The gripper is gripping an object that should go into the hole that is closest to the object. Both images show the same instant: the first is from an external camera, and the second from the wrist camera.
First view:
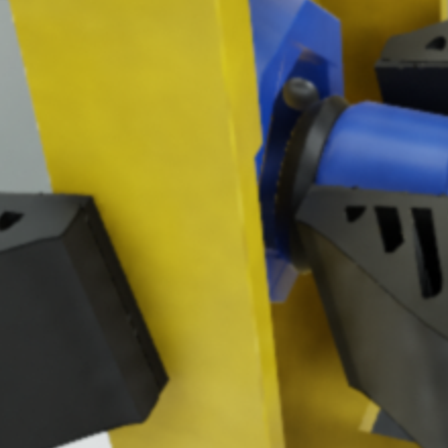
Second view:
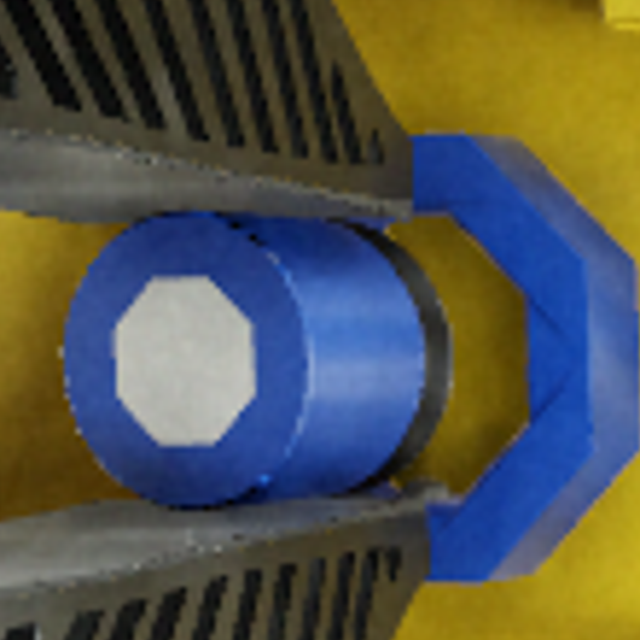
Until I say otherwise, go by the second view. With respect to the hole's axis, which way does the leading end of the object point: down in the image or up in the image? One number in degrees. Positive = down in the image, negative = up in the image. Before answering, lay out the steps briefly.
Leading end at (351,356)
10 mm back along its center line: (269,358)
If it were straight, that would be at (271,360)
The difference has a component of 1.8 px up in the image
At about 13.06 px/mm, that's 1.8 / 13.06 = 0.1 mm
Its tail end leans asin(0.1 / 10) = 1° that way, so its leading end points down in the image
=> +1
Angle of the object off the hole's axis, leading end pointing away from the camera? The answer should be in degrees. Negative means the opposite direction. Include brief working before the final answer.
Leading end at (351,356)
10 mm back along its center line: (269,358)
If it were straight, that would be at (271,360)
The difference has a component of 1.4 px away from the camera
At about 11.09 px/mm, that's 1.4 / 11.09 = 0.1 mm
Its tail end leans asin(0.1 / 10) = 1° that way, so its leading end points towards the camera
=> -1
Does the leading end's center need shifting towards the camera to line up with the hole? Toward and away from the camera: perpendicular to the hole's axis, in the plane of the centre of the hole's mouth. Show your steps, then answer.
The second view: leading end at (351,356), hole at (392,359)
The first view: leading end at (301,181), hole at (295,157)
Let g be the gap along the axis, d the offset away from the second view's camera, and s the offset downward in the second view
s ≈ -0.4 mm
In the second view it looks 3.1 mm out along the axis: 0.57 g + 0.82 d = 3.1
In the first view it looks 1.2 mm out along the axis: 0.96 g + 0.2 d + 0.21 s = 1.2
Solving: g = 0.6 mm, d = 3.3 mm
=> Yes
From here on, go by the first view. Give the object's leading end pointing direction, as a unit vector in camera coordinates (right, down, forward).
[-0.95, -0.21, 0.24]
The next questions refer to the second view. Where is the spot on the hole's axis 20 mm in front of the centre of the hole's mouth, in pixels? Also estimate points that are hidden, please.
(227,368)
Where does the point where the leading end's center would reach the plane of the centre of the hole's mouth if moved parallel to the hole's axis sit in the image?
(356,356)
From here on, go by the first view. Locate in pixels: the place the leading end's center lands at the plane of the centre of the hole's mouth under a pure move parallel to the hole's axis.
(296,180)
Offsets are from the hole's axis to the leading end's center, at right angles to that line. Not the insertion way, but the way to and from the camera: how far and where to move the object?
2.1 mm closer to the camera
